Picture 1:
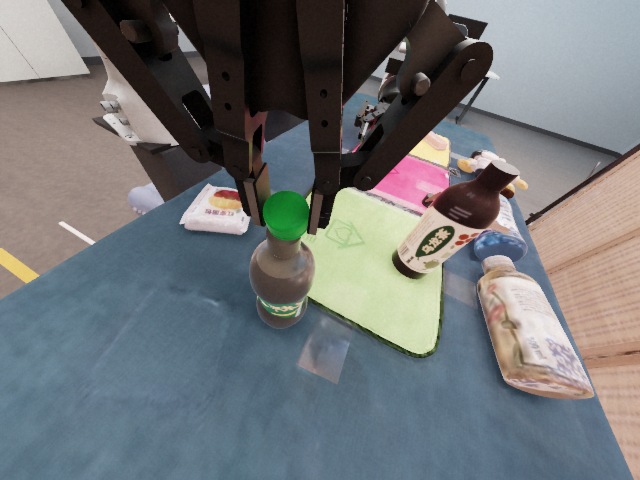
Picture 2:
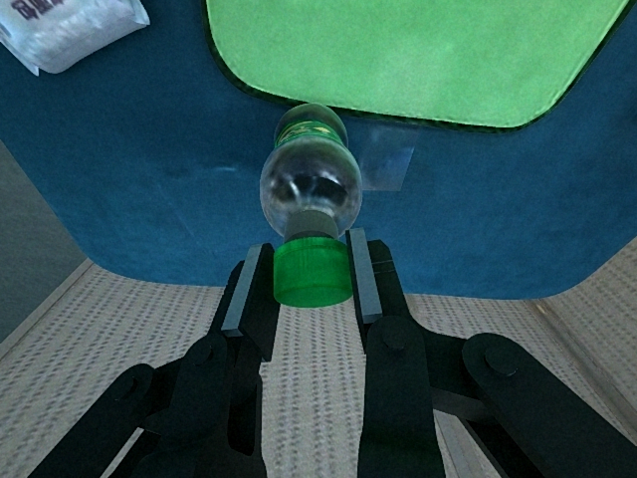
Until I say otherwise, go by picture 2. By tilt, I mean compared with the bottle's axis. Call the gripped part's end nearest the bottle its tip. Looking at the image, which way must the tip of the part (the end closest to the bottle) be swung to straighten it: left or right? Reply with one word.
right
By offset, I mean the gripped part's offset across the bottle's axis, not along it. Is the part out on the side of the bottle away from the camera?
No
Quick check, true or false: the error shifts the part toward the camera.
True
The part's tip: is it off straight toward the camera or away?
Toward, by 20°.
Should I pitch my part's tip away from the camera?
Yes.
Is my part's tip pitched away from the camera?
No.
